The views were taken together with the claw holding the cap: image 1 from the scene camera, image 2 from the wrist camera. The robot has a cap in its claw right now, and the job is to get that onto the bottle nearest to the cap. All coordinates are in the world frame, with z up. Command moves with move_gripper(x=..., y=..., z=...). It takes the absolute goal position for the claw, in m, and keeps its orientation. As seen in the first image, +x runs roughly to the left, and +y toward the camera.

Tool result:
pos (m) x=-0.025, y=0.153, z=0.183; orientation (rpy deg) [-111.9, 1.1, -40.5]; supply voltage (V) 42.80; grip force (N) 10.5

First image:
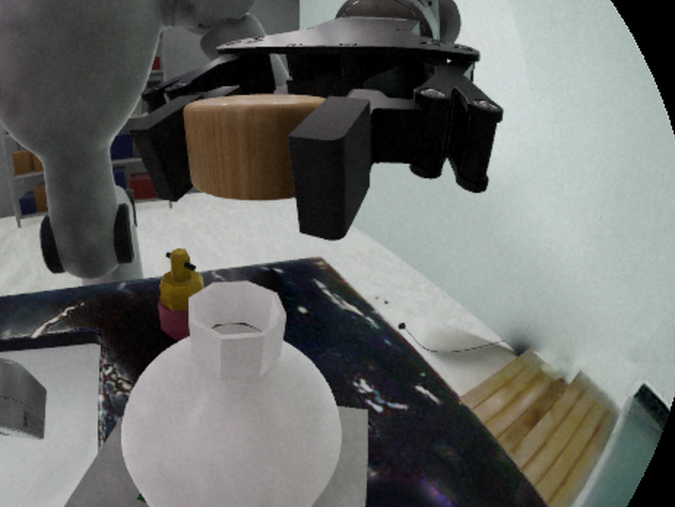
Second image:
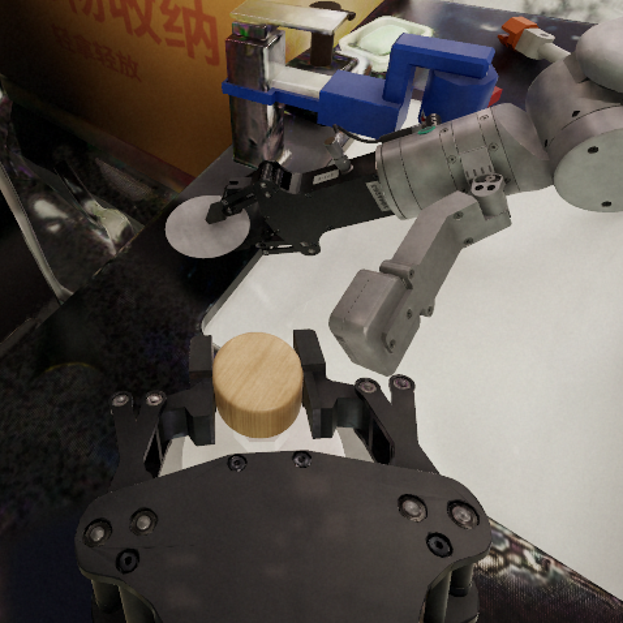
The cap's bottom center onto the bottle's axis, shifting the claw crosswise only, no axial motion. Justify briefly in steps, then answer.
Now at x=-0.025, y=0.153, z=0.183
Move by x=0.005, y=0.005, z=0.000
x: -0.025 + 0.005 = -0.020
y: 0.153 + 0.005 = 0.158
z: 0.183 + 0.000 = 0.183
=> move_gripper(x=-0.020, y=0.158, z=0.183)
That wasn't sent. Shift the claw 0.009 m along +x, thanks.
move_gripper(x=-0.016, y=0.153, z=0.183)
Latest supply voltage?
42.80 V
